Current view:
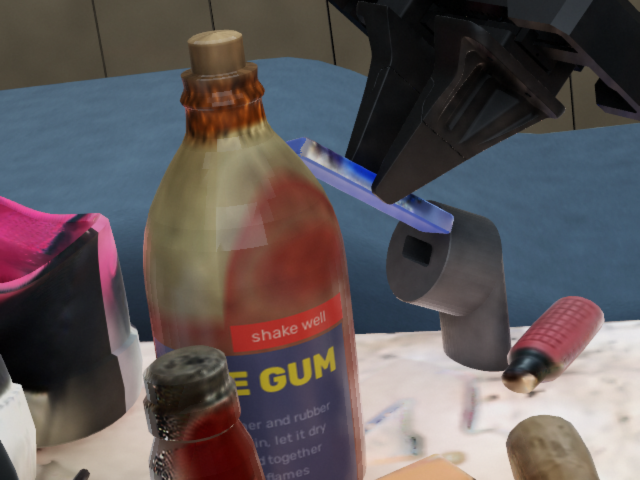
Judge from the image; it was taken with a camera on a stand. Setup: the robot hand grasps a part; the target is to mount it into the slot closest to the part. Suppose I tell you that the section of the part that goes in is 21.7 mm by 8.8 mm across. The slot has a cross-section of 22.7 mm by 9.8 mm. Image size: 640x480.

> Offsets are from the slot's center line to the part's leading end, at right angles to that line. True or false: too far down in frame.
False
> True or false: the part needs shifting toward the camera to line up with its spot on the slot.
False
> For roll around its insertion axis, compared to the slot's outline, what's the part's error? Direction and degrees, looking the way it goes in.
Counterclockwise 11°
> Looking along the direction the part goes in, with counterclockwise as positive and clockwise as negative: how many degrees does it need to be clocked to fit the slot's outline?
-11°
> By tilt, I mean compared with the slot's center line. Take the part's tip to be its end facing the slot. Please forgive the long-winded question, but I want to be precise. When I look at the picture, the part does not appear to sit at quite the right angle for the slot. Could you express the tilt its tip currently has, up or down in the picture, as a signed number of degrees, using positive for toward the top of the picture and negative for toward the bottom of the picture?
-9°
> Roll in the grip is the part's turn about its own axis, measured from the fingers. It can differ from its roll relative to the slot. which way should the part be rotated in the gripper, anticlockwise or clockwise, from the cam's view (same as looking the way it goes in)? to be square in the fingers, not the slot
clockwise
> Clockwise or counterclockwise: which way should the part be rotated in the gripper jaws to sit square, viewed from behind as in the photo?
Clockwise
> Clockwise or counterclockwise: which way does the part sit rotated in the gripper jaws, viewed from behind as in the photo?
Counterclockwise
